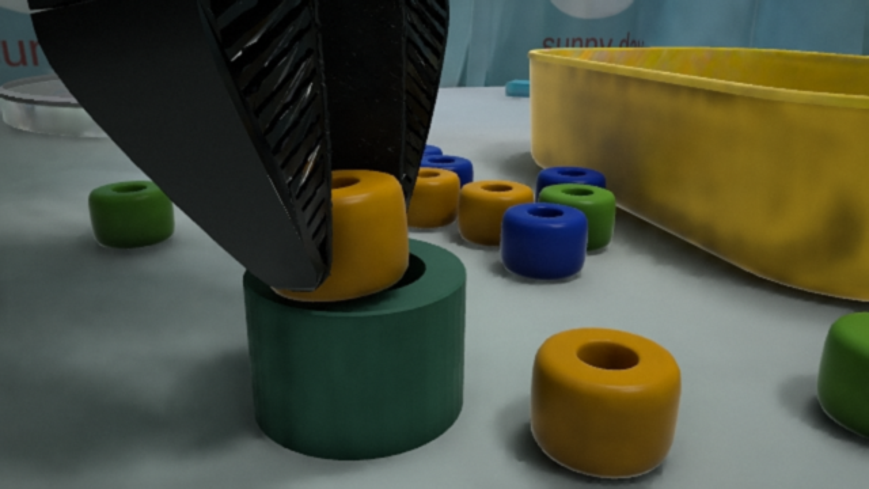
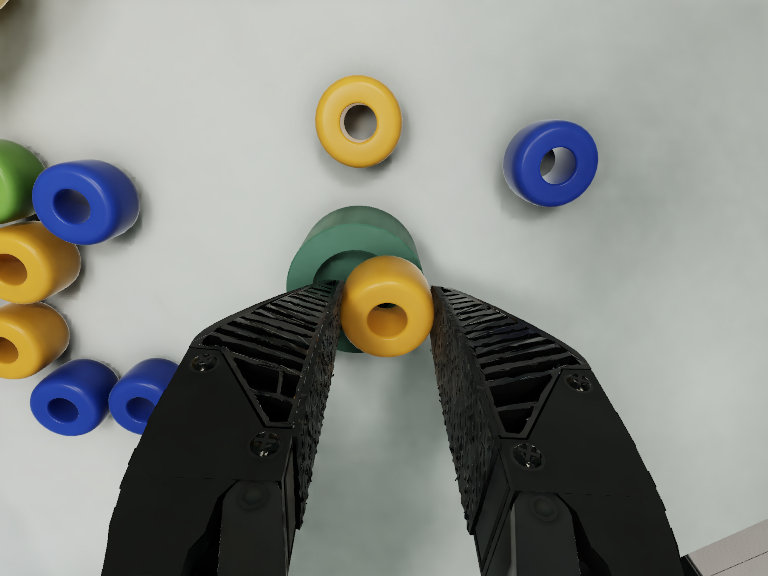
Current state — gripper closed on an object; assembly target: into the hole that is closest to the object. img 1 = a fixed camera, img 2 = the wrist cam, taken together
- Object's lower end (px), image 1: [339, 279]
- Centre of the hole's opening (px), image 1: [356, 267]
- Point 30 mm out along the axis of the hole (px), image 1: [352, 123]
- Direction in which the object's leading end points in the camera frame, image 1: [0.07, 0.95, 0.30]
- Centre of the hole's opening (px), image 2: [355, 292]
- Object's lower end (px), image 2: [386, 291]
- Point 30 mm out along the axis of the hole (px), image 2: [350, 334]
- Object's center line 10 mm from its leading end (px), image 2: [386, 306]
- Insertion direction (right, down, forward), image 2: [-0.01, -0.36, 0.93]
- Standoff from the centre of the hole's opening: 1 mm
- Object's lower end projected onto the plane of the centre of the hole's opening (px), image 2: [386, 290]
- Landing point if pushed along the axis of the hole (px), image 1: [339, 285]
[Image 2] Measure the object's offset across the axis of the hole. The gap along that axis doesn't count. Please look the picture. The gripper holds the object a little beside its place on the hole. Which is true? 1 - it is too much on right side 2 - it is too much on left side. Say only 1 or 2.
1
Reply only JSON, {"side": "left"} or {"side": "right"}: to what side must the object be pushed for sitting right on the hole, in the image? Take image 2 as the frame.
{"side": "left"}
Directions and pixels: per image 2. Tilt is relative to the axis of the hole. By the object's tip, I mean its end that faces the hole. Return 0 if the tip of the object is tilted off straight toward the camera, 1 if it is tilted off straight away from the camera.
0
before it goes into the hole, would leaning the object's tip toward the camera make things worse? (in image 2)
yes
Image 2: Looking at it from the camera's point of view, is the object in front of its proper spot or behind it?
front
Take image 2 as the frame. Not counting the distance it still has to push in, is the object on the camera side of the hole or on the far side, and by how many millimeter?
On the camera side, 1 mm.
